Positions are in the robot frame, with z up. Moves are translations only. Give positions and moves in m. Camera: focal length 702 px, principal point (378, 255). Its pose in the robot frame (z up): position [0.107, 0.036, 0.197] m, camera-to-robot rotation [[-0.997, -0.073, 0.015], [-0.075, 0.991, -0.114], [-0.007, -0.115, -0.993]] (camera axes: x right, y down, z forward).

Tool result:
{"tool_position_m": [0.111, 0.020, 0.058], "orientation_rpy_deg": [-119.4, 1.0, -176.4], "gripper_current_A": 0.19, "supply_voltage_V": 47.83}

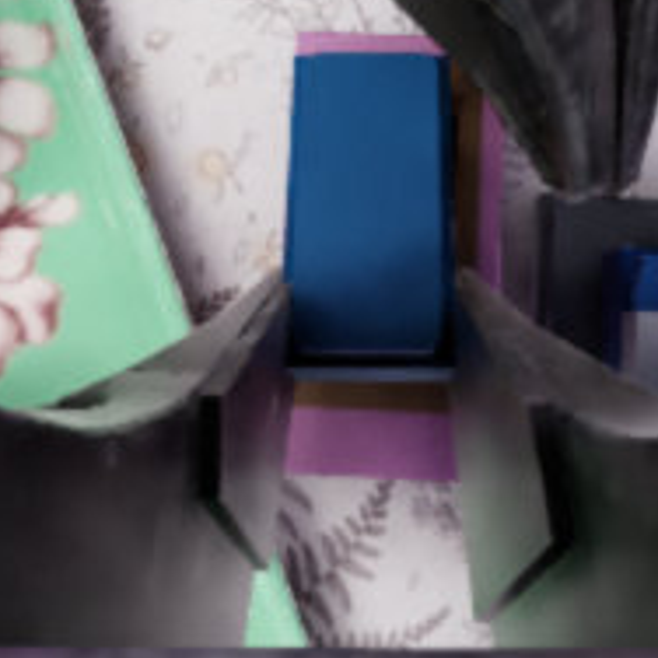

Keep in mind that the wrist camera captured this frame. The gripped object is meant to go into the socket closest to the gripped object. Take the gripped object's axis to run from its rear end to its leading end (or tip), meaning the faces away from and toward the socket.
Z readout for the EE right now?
0.058 m
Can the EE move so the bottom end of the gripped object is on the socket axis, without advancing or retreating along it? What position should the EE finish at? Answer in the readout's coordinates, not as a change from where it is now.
[0.108, 0.018, 0.058]
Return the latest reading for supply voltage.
47.83 V
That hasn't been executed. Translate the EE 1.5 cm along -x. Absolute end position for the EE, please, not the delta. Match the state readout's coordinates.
[0.096, 0.020, 0.058]
